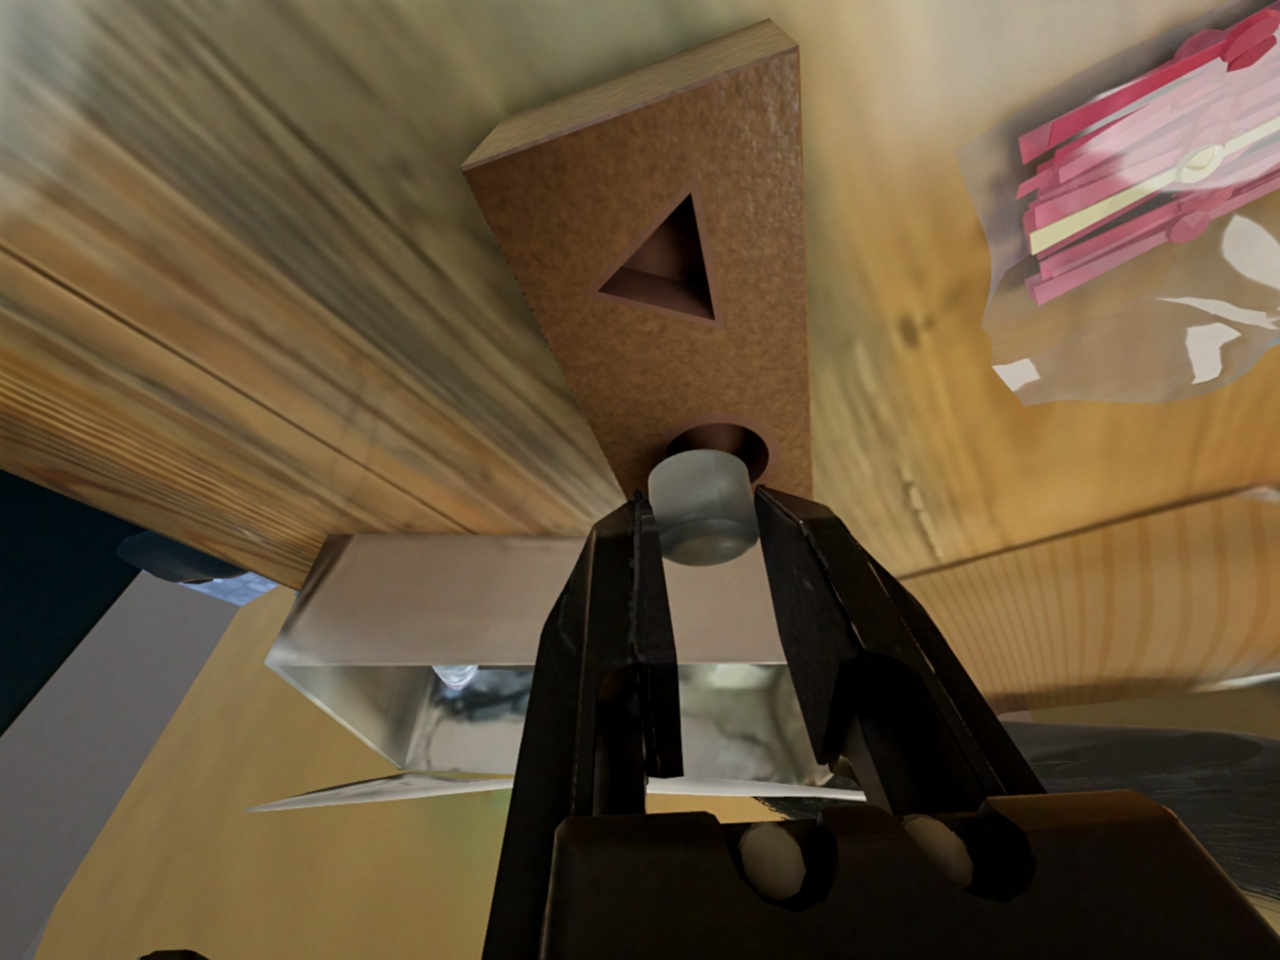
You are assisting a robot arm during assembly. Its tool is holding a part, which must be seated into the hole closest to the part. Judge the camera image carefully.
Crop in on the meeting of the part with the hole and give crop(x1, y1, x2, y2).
crop(590, 390, 810, 610)
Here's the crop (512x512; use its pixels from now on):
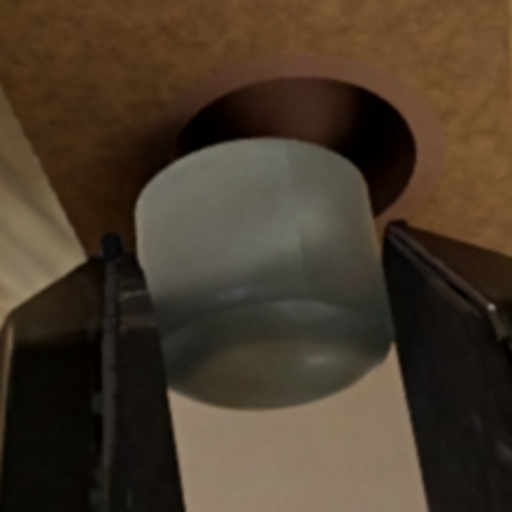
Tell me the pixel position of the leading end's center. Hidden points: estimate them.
(250,203)
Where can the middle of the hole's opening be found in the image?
(291,166)
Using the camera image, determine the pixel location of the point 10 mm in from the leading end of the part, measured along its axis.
(261,296)
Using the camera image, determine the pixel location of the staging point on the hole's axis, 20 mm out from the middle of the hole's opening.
(305,339)
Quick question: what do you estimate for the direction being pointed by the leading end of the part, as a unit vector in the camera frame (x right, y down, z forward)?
[-0.04, -0.84, 0.55]
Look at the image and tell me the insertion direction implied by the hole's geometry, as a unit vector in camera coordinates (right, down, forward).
[0.04, -0.76, 0.65]
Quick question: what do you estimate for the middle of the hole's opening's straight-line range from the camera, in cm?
10.8 cm
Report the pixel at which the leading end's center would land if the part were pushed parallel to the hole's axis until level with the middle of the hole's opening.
(248,173)
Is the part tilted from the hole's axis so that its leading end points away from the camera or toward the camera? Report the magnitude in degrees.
8° toward
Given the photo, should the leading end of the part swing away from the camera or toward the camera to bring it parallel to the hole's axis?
away
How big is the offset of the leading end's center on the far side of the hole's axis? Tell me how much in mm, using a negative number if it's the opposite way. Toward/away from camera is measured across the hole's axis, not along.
+0.5
